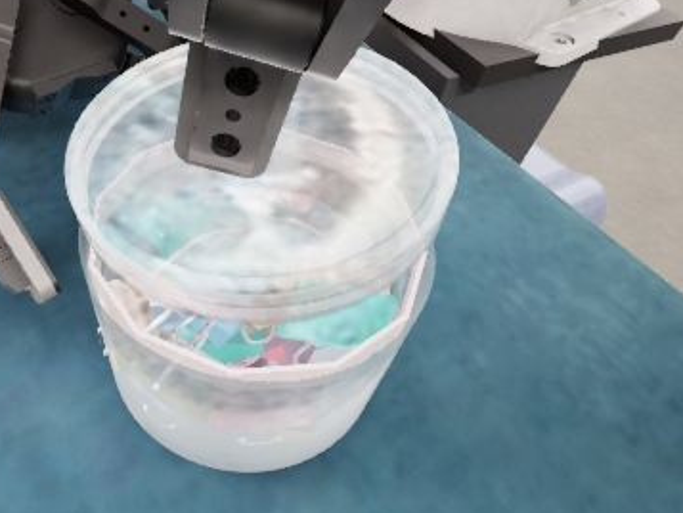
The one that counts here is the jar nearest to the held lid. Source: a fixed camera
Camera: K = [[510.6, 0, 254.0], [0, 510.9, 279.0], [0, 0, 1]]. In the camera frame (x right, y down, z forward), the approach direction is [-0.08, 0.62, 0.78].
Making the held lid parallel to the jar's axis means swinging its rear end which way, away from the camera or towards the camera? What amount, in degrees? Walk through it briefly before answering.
If it were straight, the held lid would be seen about 51° from end-on
It's seen about 48° from end-on
Its rear end leans 51 - 48 = 3° towards the camera, so its bottom points away from the camera
=> 3 degrees away

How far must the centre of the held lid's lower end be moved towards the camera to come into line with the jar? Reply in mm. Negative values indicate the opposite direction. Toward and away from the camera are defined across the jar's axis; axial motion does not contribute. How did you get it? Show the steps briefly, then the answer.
Bottom at (260, 169), jar at (259, 225)
Gap along the axis ≈ 8.9 mm
Pushed straight on, it lands at (257, 193)
Its miss has a component of 32.2 px away from the camera
Scale that way ≈ 2.43 px/mm
Offset = 32.2 / 2.43 = 13.3 mm
=> 13.3

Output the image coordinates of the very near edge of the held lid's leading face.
(243, 325)

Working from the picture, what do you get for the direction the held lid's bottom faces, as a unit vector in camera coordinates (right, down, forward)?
[0.04, 0.58, 0.81]

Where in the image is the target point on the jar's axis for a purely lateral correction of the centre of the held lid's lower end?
(262, 202)
